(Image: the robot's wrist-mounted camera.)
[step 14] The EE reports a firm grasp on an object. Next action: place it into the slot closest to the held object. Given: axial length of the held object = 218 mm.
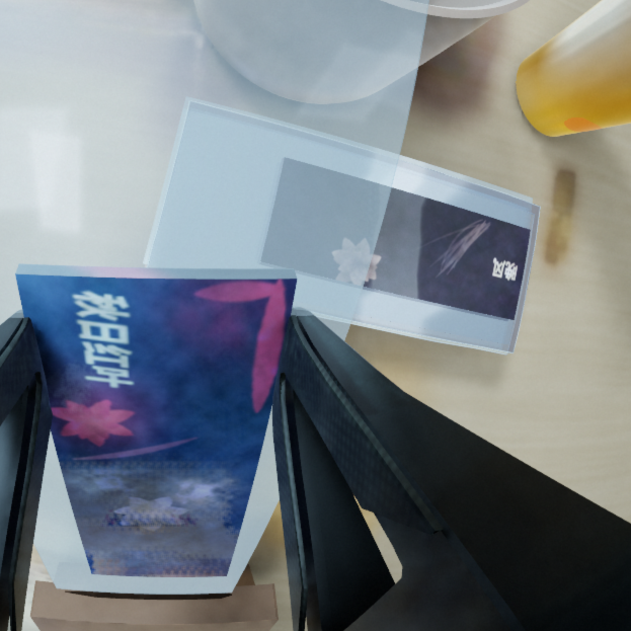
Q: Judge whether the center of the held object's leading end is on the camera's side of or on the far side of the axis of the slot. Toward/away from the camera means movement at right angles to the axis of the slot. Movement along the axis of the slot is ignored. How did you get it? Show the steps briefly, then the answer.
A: Leading end at [143, 593], slot at [148, 596]
Gap along the axis ≈ 18.3 mm
Pushed straight in, it lands at [143, 605]
Its miss has a component of 9.2 px towards the camera
Scale that way ≈ 2.01 px/mm
Offset = 9.2 / 2.01 = 4.6 mm
Answer: camera's side

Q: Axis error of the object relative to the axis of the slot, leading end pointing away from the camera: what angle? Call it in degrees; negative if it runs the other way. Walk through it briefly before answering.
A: If it were straight, the object would be seen about 18° from end-on
It's seen about 18° from end-on
Its back end leans 18 - 18 = 0°
Answer: 0

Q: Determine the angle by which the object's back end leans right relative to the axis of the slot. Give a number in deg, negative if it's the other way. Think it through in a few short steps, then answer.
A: Leading end at [143, 593]
50 mm back along its center line: [144, 550]
If it were straight, that would be at [144, 549]
The difference has a component of 0.4 px right
At about 3.09 px/mm, that's 0.4 / 3.09 = 0.1 mm
Its back end leans asin(0.1 / 50) = 0° that way
Answer: 0
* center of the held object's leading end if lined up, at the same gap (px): [148, 583]
